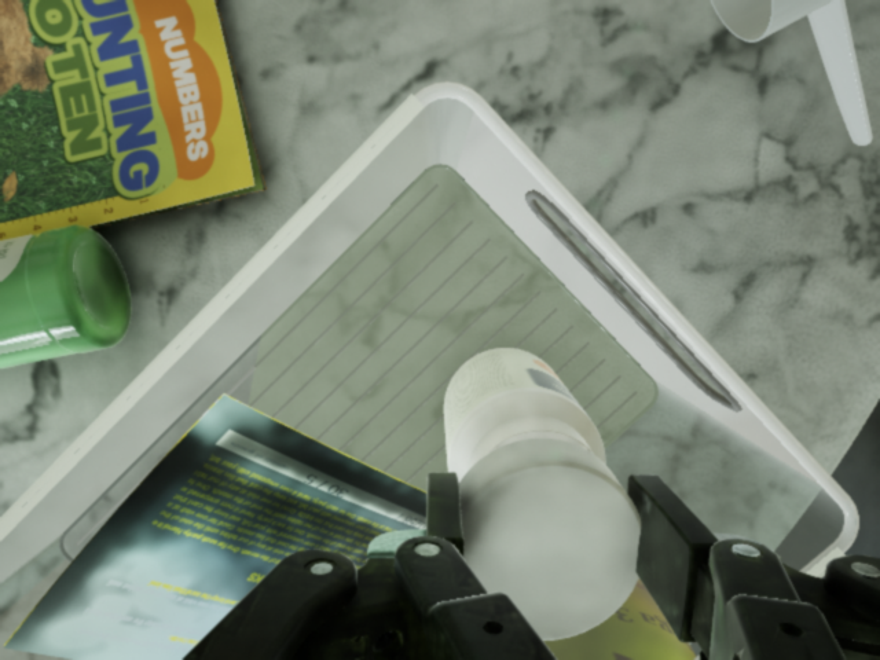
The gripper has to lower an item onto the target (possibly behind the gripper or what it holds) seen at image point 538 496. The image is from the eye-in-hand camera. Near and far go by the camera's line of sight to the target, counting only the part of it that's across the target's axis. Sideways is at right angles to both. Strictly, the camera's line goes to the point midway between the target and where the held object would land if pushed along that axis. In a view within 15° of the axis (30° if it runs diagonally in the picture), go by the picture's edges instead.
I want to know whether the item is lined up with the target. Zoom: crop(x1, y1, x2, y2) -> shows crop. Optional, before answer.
crop(350, 300, 690, 640)
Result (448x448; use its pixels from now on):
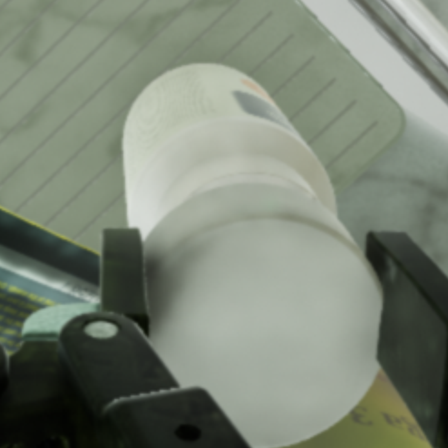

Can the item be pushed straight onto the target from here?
No. Shift the item 3 mm to the right and 3 mm further from the camera. Then slide it straight on.
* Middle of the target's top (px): (247, 260)
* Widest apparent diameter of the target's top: 186 px
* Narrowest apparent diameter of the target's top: 170 px
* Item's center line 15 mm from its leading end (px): (260, 334)
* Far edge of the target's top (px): (277, 339)
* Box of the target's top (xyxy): [156, 173, 339, 344]
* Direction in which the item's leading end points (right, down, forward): [-0.03, -0.19, 0.98]
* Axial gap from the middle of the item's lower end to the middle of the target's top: 21 mm
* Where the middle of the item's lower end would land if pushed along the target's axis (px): (230, 250)
